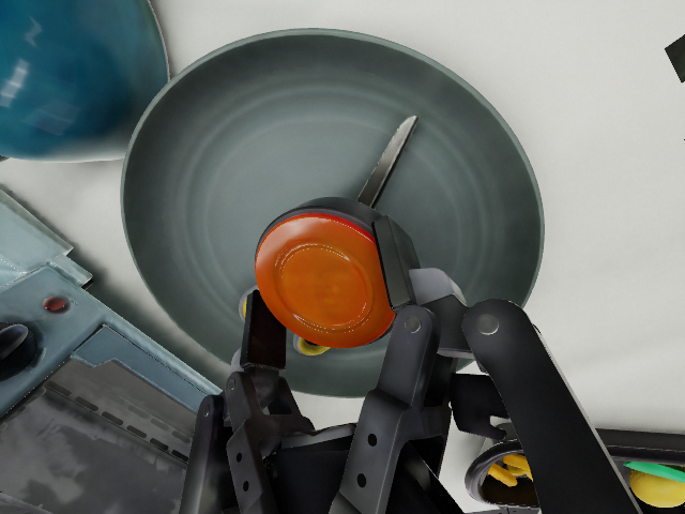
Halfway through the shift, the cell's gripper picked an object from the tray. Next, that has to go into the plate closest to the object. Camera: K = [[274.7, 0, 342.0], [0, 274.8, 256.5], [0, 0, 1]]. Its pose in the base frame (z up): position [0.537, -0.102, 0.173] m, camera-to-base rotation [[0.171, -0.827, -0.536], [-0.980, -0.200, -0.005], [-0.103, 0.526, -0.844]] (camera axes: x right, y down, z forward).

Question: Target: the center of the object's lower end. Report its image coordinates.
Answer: (338,267)
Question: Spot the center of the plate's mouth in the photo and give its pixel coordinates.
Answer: (320,282)
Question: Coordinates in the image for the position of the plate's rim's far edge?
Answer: (295,390)
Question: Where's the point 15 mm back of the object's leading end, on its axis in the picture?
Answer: (328,280)
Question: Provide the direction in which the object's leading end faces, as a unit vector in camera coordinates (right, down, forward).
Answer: [0.30, -0.40, 0.87]
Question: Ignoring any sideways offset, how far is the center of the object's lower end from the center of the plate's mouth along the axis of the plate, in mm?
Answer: 19.2 mm
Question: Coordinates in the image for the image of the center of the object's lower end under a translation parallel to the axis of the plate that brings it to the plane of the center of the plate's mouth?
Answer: (341,248)
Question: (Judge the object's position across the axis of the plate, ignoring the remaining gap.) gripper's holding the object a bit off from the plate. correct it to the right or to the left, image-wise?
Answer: to the left
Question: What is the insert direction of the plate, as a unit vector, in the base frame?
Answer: [0.00, 0.00, -1.00]
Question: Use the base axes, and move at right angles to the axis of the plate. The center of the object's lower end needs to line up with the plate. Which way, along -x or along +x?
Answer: -x
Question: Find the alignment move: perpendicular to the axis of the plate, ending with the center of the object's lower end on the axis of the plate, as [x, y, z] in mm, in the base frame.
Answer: [-27.4, 8.8, 0.0]
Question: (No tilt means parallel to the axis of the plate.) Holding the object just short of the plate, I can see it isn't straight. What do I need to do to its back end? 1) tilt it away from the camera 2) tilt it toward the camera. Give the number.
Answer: 1
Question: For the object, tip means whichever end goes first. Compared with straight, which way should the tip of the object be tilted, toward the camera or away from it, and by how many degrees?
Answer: Toward the camera, 4°
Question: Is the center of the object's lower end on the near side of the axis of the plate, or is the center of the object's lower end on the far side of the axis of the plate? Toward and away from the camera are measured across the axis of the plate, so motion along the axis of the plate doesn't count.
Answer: near side
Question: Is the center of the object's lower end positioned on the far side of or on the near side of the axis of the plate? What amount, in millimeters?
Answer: 27.8 mm to the near side
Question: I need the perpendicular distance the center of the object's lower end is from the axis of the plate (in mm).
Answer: 28.8
